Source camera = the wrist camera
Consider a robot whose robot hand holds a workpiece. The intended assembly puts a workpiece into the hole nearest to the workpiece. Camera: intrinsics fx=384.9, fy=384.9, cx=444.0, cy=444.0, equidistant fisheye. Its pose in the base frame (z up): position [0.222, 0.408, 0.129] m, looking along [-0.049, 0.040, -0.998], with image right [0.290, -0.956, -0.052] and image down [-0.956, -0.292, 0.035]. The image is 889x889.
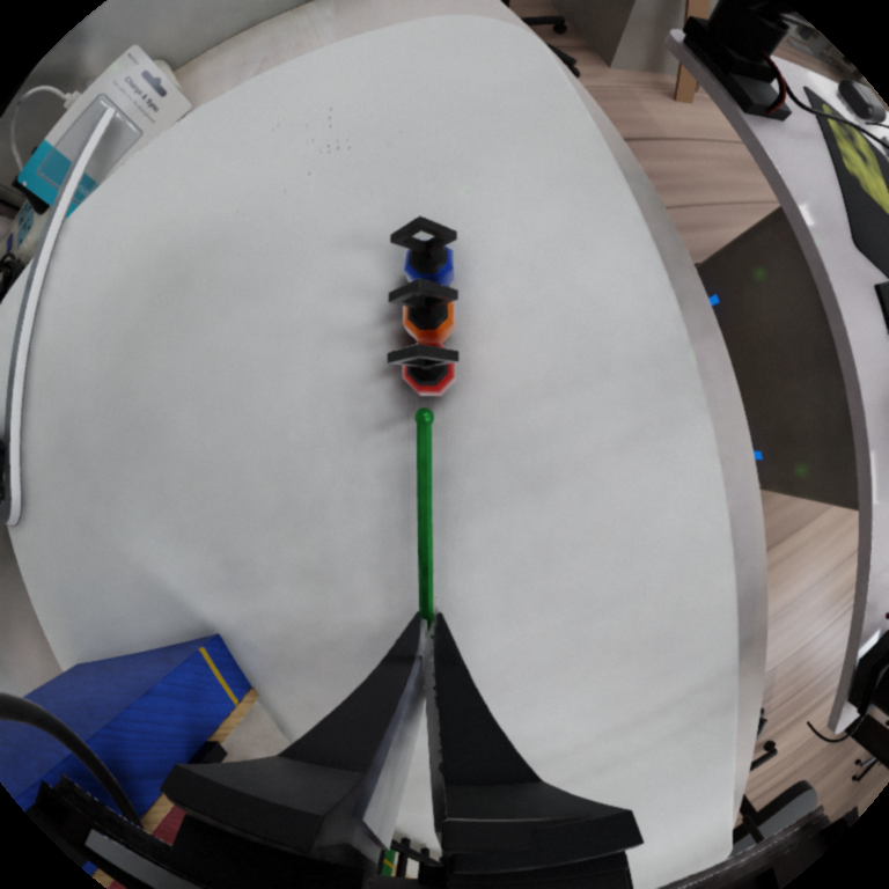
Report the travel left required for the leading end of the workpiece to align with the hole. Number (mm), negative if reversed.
0

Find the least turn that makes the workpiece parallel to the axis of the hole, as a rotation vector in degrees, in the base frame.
[1, -3, 0]

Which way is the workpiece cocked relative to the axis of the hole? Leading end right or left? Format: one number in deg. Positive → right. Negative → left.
0

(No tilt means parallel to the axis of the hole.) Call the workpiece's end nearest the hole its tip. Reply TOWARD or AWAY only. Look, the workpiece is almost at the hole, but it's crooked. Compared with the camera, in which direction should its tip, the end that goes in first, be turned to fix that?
TOWARD

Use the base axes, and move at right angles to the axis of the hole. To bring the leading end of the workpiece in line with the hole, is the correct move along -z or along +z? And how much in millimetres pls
+z, 3 mm

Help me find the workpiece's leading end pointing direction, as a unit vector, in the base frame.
[0.95, 0.30, -0.05]

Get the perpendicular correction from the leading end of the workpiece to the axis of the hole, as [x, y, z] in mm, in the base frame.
[0.0, 0.0, 3.1]

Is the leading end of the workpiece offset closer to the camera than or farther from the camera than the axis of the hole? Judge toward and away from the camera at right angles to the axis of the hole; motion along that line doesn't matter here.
Farther
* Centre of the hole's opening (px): (422, 300)
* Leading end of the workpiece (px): (424, 407)
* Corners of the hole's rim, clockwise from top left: (401, 301), (420, 293), (445, 299), (425, 307)
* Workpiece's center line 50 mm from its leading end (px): (426, 588)
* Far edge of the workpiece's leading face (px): (424, 408)
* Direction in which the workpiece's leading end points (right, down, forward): [-0.01, -1.00, 0.02]
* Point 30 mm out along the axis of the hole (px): (422, 410)
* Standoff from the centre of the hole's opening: 29 mm
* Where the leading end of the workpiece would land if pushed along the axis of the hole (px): (424, 304)
